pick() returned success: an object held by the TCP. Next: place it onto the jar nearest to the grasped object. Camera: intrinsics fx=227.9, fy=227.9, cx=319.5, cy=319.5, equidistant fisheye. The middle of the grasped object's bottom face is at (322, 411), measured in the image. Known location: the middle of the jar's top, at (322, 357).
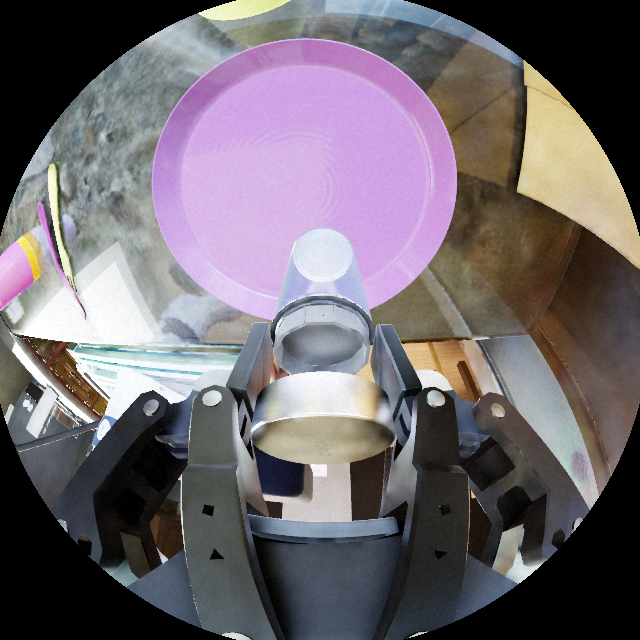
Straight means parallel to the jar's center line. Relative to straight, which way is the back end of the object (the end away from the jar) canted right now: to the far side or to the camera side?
Camera side

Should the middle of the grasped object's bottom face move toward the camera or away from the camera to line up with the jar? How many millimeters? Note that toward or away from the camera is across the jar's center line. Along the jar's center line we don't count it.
Toward, 0.7 mm

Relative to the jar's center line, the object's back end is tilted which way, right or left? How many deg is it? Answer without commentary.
0°

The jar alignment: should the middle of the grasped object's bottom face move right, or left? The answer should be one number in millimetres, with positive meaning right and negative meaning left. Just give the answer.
-0.4
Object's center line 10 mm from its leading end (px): (322, 439)
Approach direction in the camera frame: [0.01, -0.66, 0.75]
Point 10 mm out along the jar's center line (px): (321, 379)
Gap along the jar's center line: 22.7 mm
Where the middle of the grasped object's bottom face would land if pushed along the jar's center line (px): (323, 358)
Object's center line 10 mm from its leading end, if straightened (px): (322, 440)
